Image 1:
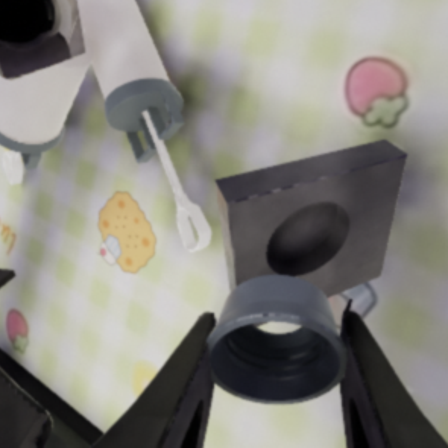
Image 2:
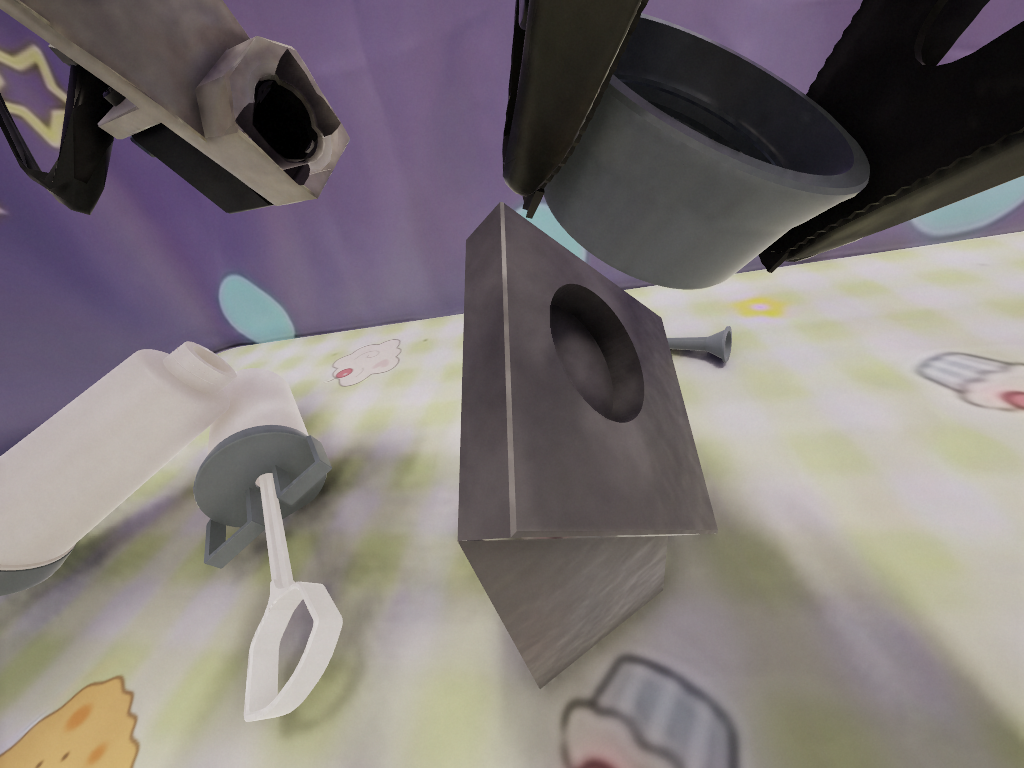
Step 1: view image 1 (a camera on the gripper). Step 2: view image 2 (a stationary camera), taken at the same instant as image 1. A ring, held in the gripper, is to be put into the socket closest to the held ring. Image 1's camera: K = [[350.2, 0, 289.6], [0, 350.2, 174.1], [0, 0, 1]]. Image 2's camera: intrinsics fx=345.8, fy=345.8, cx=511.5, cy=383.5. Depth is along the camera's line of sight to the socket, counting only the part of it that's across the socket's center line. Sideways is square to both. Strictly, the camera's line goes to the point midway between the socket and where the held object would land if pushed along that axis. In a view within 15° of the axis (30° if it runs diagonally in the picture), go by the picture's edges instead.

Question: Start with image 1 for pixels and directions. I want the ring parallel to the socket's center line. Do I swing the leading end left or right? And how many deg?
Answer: 23° left

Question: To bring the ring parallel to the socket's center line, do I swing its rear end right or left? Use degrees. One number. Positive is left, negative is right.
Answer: -23

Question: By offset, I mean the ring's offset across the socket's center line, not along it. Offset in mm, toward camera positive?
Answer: 11 mm

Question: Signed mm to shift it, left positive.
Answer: -21 mm

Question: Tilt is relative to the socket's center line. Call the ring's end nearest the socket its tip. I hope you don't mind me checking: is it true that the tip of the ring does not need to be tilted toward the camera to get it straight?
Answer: No

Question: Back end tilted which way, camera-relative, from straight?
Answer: Toward the camera.
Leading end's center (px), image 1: (277, 313)
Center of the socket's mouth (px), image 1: (309, 241)
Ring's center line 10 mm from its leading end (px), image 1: (276, 345)
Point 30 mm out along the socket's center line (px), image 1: (356, 305)
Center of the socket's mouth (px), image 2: (601, 350)
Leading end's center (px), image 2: (640, 212)
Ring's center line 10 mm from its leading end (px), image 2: (687, 137)
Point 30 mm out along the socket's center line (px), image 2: (747, 277)
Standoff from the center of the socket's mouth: 24 mm
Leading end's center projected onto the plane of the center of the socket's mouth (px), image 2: (526, 298)
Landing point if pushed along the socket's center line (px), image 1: (248, 255)
